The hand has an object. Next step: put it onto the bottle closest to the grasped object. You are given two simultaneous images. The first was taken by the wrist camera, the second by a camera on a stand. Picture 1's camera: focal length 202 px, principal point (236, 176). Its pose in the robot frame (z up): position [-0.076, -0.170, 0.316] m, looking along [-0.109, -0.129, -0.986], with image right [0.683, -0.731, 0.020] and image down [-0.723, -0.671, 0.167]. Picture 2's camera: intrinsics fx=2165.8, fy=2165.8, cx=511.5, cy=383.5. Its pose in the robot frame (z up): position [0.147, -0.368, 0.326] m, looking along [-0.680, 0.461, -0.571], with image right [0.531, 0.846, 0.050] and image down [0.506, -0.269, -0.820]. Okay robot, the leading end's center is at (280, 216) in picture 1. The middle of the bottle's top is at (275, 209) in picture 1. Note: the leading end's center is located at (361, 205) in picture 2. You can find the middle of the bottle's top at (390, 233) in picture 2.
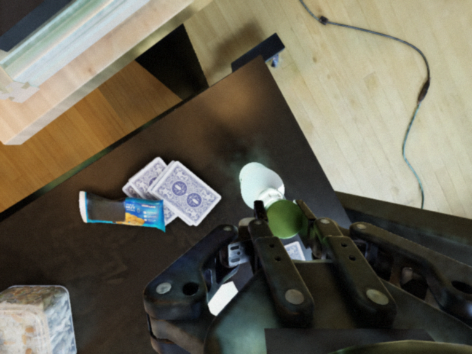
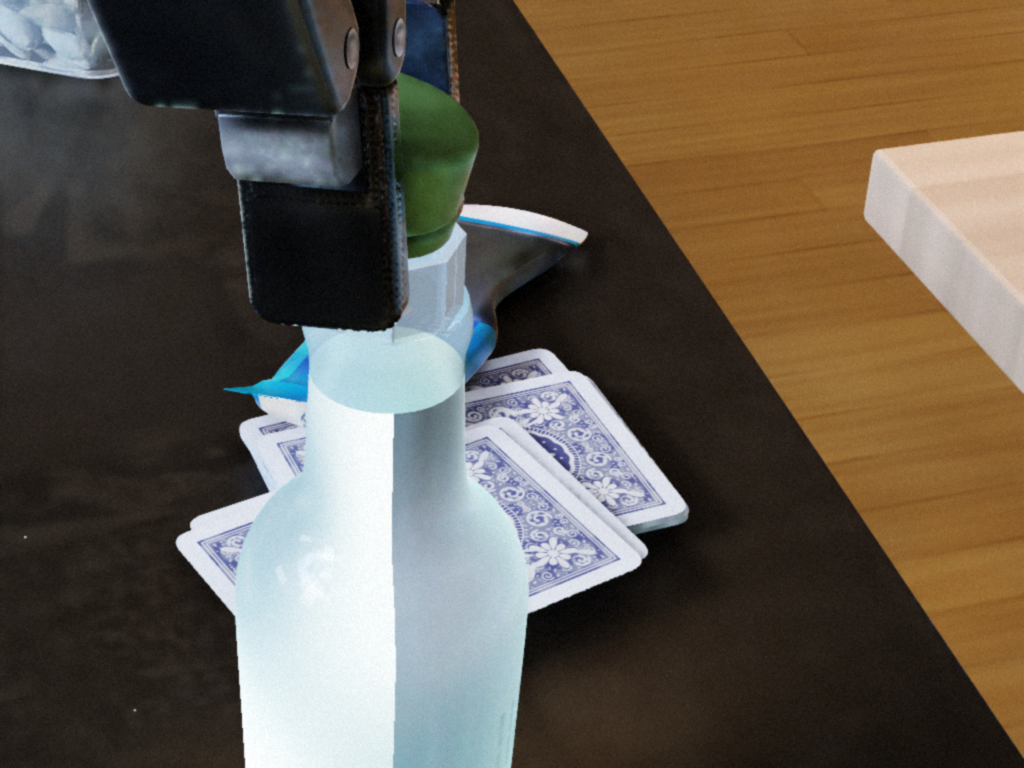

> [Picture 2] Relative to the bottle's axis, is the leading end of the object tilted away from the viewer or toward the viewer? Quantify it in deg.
1.2° away
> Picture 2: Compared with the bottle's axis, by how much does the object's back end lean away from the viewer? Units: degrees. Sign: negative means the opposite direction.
-1.2
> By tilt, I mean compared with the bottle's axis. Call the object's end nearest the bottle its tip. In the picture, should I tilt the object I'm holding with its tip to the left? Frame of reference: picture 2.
No
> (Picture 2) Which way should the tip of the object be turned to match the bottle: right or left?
Right
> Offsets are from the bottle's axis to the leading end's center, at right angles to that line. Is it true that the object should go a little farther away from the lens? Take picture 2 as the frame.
Yes
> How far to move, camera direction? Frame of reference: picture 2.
1.5 mm away from the camera.
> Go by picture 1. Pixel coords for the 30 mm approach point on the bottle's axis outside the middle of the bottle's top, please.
(284, 224)
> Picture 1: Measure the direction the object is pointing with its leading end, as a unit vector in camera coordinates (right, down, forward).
[0.03, 0.05, 1.00]
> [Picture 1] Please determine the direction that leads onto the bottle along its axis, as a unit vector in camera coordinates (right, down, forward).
[-0.02, -0.17, 0.99]
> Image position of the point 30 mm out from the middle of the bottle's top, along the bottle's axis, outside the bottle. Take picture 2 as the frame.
(394, 48)
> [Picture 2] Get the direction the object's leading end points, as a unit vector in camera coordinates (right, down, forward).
[-0.27, 0.78, 0.56]
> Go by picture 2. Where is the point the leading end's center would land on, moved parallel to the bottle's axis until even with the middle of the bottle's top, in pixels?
(361, 238)
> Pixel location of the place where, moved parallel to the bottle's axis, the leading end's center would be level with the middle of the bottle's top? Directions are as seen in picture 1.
(278, 213)
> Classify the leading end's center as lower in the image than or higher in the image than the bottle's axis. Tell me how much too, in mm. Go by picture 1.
3.6 mm lower
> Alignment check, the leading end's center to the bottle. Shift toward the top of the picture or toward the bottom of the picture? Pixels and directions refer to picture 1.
up
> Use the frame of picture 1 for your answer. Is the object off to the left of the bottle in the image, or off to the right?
It's off to the right.
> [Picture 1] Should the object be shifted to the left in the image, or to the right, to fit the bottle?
It should be shifted to the left.
